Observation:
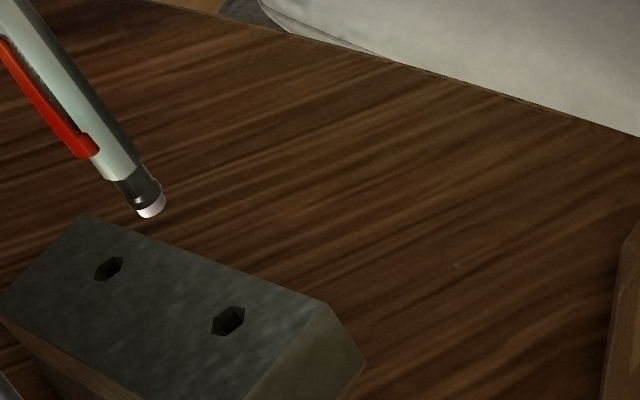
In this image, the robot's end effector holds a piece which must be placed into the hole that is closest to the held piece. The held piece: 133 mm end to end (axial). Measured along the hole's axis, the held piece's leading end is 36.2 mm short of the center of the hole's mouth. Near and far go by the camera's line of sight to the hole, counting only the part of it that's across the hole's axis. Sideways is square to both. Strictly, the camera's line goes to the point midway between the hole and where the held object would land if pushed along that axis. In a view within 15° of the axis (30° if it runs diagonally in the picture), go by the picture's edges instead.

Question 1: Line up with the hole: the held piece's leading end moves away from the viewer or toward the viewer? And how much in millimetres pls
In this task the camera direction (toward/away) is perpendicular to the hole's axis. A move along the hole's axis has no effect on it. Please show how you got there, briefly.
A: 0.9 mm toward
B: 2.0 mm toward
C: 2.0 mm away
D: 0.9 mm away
Leading end at [154, 208], hole at [228, 320]
Gap along the axis ≈ 36.2 mm
Pushed straight in, it lands at [239, 319]
Its miss has a component of 5.2 px toward the viewer
Scale that way ≈ 2.61 px/mm
Offset = 5.2 / 2.61 = 2.0 mm
Answer: C
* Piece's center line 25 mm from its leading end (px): [87, 119]
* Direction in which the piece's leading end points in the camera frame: [0.44, 0.70, 0.56]
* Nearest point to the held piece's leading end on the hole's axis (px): [142, 210]
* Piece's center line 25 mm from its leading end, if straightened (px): [86, 119]
